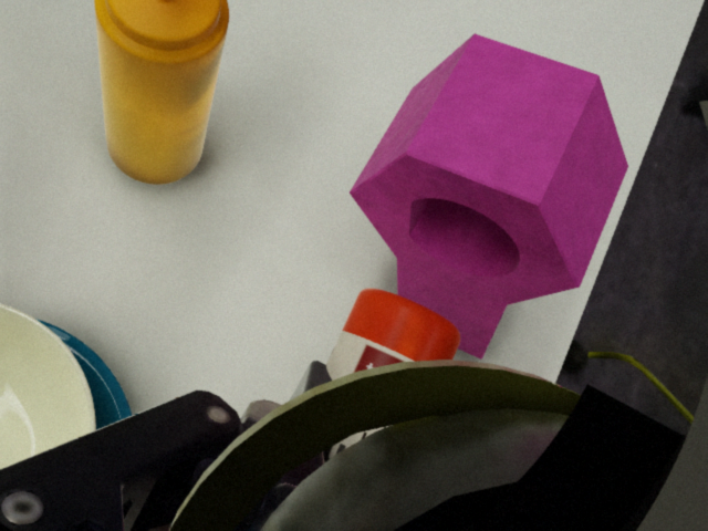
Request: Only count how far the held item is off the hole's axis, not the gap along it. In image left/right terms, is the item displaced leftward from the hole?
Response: Yes
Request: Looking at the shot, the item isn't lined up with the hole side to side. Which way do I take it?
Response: Right
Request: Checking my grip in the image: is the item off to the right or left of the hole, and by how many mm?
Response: Left, 3 mm
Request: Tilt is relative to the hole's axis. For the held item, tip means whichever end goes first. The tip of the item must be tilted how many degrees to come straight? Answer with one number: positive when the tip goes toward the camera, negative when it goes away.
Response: -13°
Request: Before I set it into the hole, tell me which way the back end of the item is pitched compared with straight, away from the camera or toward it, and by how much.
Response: Away from the camera by 13°
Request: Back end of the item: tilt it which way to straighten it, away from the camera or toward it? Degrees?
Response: Toward the camera, 13°
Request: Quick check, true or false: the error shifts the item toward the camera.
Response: False
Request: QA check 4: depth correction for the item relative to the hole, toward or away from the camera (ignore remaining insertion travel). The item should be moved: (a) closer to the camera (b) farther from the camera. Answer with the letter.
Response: a
